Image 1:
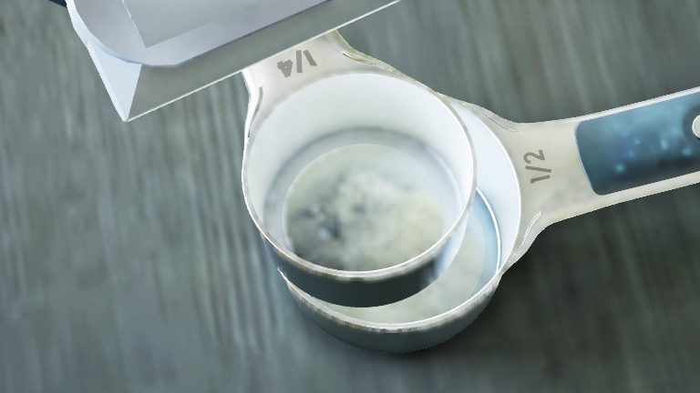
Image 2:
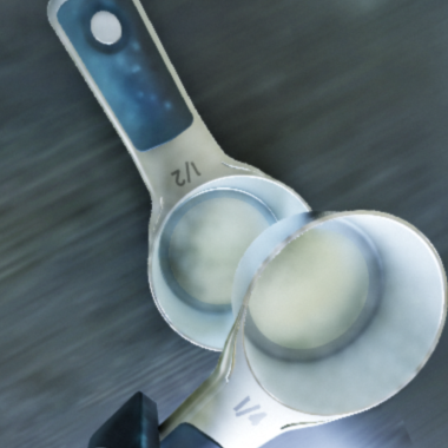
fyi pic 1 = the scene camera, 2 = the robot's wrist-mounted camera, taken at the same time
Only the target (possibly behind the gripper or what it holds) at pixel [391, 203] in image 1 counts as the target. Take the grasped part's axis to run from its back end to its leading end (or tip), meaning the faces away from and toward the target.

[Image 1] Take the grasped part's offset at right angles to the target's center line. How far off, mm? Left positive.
8 mm

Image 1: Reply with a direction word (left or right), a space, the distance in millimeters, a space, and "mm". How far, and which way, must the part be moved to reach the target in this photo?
right 8 mm

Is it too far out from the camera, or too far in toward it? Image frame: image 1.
Too far in toward the camera, 14 mm.

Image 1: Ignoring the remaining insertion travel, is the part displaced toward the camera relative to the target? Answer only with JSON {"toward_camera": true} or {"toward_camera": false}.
{"toward_camera": true}

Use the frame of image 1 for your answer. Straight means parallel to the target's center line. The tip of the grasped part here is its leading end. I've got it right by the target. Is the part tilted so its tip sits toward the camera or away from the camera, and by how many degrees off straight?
Tip toward the camera, 4.4°
